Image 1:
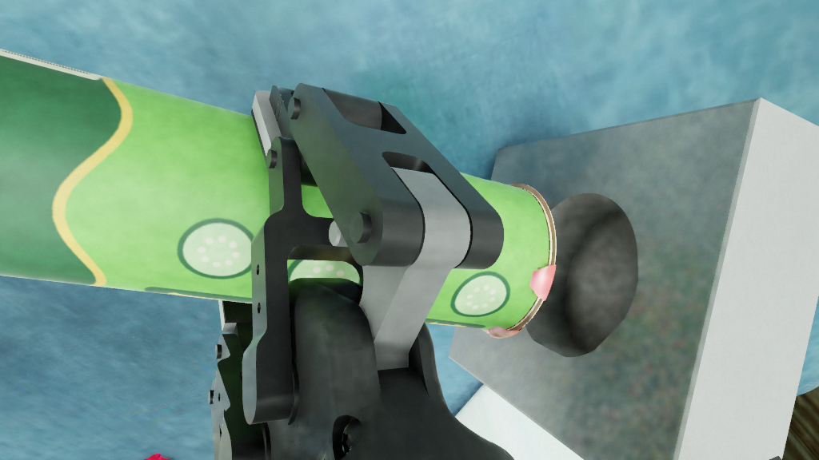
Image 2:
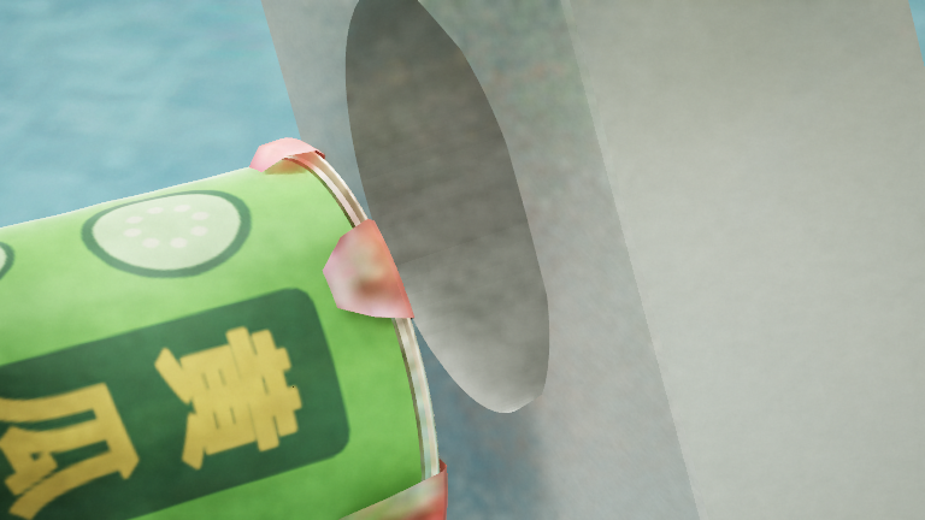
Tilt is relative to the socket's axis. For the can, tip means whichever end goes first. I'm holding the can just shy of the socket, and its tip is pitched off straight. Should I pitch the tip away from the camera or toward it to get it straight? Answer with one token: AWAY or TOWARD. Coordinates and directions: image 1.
TOWARD

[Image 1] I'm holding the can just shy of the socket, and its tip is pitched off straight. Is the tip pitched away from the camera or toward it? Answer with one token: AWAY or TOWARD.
AWAY

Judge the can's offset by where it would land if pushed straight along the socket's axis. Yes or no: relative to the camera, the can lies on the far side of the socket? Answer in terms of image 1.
Yes

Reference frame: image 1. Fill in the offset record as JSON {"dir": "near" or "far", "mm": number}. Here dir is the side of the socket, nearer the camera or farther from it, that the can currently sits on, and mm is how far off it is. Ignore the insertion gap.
{"dir": "far", "mm": 18.6}

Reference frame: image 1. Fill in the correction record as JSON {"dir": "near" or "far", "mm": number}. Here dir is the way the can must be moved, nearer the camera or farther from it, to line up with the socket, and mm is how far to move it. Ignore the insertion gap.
{"dir": "near", "mm": 18.6}

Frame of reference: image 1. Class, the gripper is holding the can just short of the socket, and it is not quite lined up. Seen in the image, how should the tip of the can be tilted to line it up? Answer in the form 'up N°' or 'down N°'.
down 2.6°
